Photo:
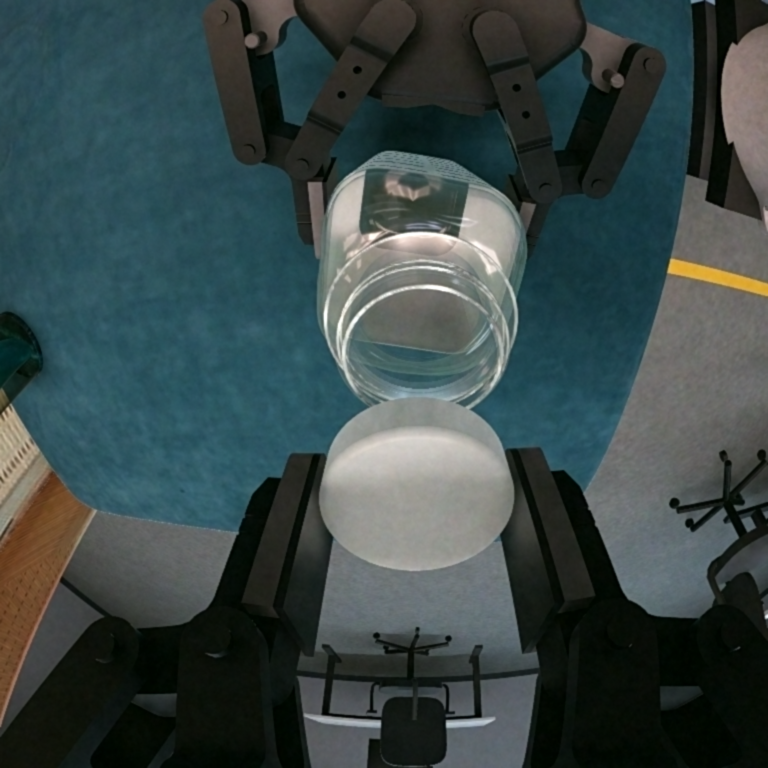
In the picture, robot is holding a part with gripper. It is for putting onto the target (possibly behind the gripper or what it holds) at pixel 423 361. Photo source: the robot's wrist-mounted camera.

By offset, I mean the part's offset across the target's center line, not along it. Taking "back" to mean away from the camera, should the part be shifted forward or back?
forward
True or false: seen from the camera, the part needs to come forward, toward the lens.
True
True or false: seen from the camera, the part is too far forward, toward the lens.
False
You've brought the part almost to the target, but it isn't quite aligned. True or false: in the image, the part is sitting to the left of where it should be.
True
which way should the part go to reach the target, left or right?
right
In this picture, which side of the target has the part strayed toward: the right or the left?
It has strayed toward the left.
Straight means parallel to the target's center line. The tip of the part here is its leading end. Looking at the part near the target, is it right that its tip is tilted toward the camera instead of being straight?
No
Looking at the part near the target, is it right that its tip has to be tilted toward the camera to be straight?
Yes
